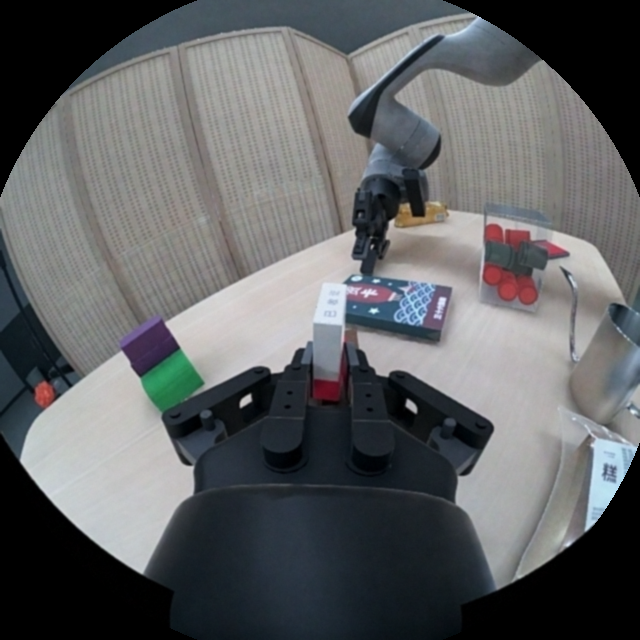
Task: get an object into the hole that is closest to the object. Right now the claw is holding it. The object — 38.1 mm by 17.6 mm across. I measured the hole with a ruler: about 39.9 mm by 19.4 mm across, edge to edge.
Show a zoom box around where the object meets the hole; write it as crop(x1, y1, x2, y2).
crop(250, 250, 420, 420)
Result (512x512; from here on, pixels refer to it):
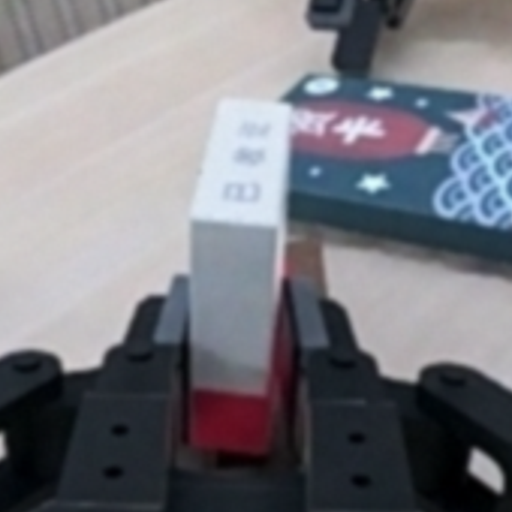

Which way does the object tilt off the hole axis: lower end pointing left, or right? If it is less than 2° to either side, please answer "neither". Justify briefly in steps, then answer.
Lower end at (237, 379)
50 mm back along its center line: (243, 221)
If it were straight, that would be at (190, 202)
The difference has a component of 45.6 px right
At about 5.44 px/mm, that's 45.6 / 5.44 = 8.4 mm
Its rear end leans asin(8.4 / 50) = 10° that way, so its lower end points left
Answer: Left

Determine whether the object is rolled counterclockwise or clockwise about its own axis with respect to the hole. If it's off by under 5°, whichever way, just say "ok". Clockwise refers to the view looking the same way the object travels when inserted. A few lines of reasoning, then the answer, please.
Across its lower end, its midline runs from (200, 374) to (275, 383)
Matched to the hole, that would run from (199, 378) to (275, 380)
So it's rolled about 7° clockwise
Answer: Clockwise

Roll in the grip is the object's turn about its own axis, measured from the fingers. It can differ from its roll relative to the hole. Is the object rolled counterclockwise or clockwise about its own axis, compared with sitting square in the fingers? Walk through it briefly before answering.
Across its lower end, its midline runs from (200, 374) to (275, 383)
Square in the fingers, that would run from (199, 378) to (275, 380)
So it's rolled about 6° clockwise
Answer: Clockwise

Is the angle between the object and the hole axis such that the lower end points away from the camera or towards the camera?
Away

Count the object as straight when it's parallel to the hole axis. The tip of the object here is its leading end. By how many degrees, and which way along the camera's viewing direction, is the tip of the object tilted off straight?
10° away from the camera

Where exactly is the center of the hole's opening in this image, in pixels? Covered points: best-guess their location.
(247, 399)

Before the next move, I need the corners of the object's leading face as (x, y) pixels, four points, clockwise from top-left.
(212, 312), (283, 320), (266, 455), (185, 445)

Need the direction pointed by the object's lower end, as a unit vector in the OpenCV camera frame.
[0.01, 0.74, 0.67]

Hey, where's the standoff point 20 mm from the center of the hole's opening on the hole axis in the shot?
(231, 341)

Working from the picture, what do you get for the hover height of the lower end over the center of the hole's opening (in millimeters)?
6.9 mm

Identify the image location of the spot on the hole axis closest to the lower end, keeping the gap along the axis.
(242, 380)

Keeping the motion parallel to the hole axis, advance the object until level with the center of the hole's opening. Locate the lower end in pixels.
(243, 398)

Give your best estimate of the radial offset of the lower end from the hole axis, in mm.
1.1 mm
